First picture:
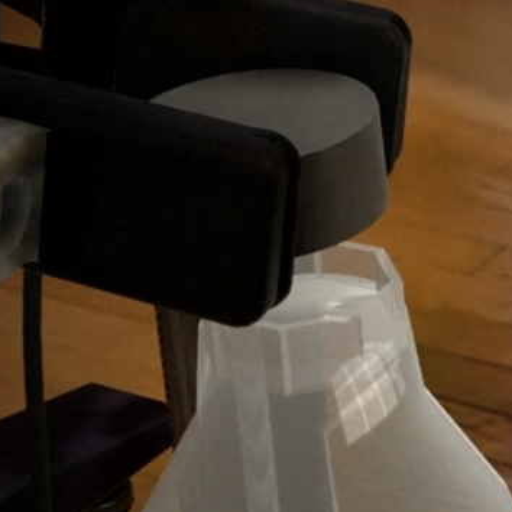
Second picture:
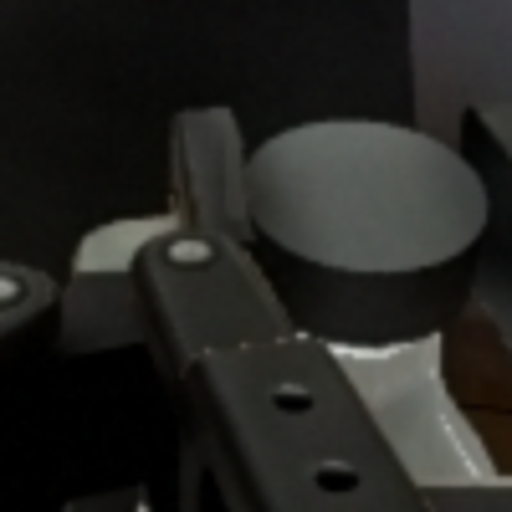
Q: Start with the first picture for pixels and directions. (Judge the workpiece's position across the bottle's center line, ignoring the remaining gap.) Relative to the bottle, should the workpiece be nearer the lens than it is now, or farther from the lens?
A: Nearer
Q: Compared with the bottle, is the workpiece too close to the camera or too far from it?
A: Too far
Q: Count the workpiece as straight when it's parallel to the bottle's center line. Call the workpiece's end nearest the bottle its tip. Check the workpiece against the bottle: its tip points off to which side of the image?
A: Right
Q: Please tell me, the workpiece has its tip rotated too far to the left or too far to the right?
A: Too far to the right.
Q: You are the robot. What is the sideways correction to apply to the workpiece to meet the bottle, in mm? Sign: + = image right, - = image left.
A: +3 mm
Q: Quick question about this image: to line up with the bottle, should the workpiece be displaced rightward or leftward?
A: It should be displaced rightward.
